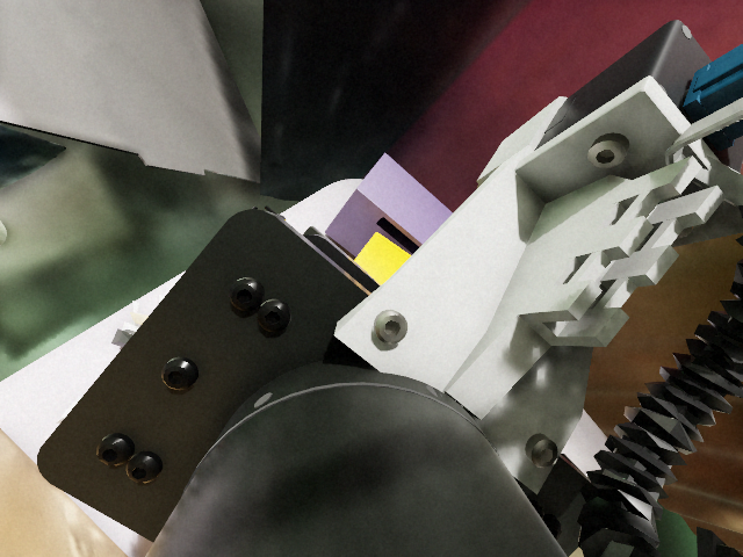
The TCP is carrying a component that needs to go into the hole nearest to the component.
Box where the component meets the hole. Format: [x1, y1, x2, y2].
[330, 190, 450, 310]
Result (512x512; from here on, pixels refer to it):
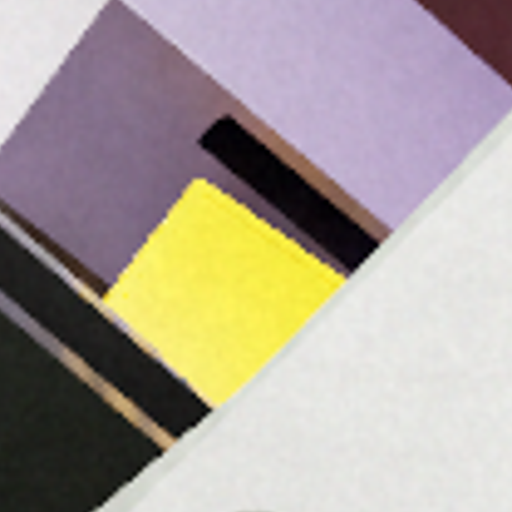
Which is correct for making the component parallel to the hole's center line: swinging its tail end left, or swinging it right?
right
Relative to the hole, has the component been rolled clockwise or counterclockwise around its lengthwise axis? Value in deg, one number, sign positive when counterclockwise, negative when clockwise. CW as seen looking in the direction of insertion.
12
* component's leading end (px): (301, 254)
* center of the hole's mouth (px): (321, 220)
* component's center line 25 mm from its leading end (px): (220, 375)
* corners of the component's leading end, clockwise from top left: (198, 173), (414, 321), (402, 334), (190, 189)
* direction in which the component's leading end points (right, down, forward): [0.50, -0.71, 0.50]
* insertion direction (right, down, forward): [0.45, -0.74, 0.51]
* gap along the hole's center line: 7 mm
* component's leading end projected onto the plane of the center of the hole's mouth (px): (320, 221)
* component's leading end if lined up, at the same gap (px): (302, 254)
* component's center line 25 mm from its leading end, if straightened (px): (230, 379)
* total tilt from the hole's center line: 3°
